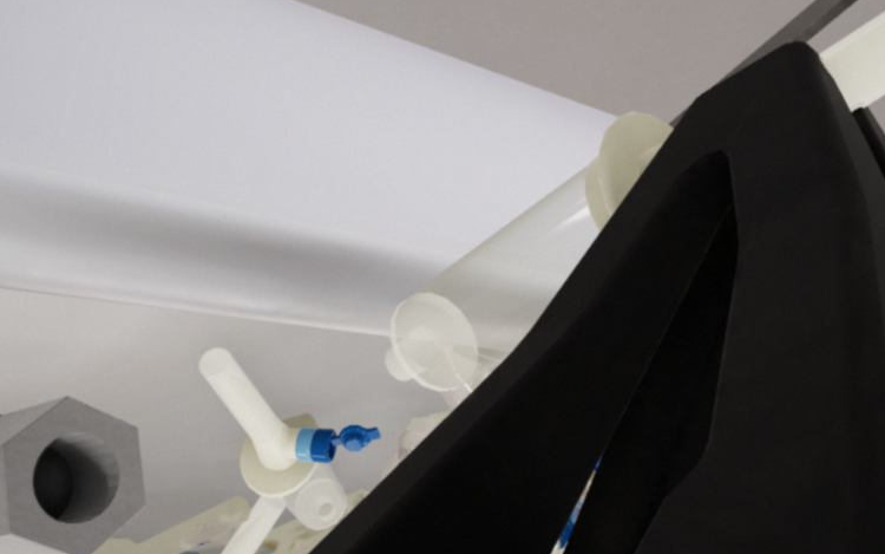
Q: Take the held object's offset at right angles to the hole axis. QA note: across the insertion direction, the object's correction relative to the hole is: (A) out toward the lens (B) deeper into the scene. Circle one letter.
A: A
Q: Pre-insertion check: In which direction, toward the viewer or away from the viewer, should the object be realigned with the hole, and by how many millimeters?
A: Toward the viewer, 2 mm
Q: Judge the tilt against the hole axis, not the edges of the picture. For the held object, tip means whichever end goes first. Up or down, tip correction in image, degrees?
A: Up 13°
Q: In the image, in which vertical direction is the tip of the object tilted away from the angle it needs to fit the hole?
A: Down
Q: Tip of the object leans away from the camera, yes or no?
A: Yes
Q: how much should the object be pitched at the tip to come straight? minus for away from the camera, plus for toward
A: +3°
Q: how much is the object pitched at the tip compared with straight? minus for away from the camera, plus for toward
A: -3°
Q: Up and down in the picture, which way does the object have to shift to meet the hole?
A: Down
